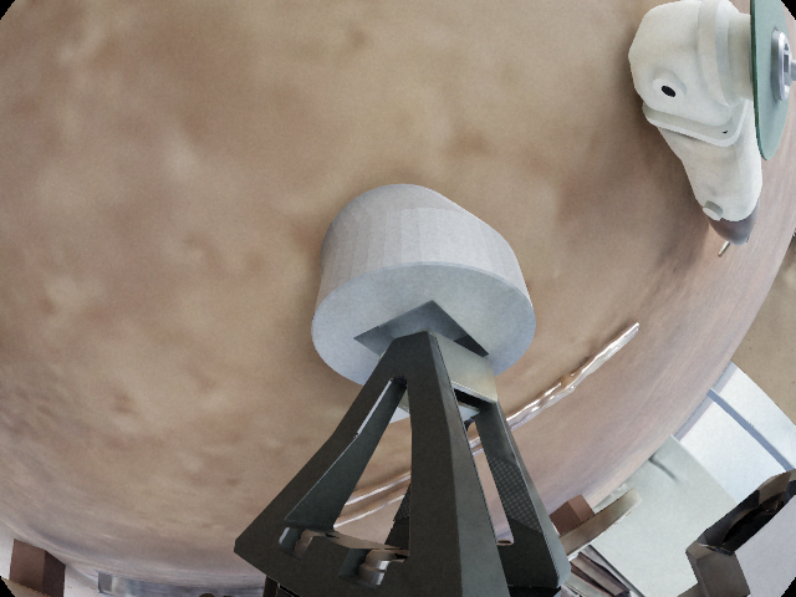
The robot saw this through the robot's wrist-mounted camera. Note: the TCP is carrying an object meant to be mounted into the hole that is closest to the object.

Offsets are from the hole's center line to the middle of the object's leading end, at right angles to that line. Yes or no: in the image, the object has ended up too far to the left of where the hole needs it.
No
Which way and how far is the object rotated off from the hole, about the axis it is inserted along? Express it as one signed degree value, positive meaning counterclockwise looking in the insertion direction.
+10.8°
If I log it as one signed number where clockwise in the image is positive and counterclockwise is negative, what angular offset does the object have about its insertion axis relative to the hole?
-10.8°
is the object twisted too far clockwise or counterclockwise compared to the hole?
counterclockwise
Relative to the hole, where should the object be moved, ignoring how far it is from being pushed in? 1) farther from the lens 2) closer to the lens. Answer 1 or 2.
2
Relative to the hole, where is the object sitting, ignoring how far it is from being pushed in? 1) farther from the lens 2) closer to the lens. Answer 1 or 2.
1
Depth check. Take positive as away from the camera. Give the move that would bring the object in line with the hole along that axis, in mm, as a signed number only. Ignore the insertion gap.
-5
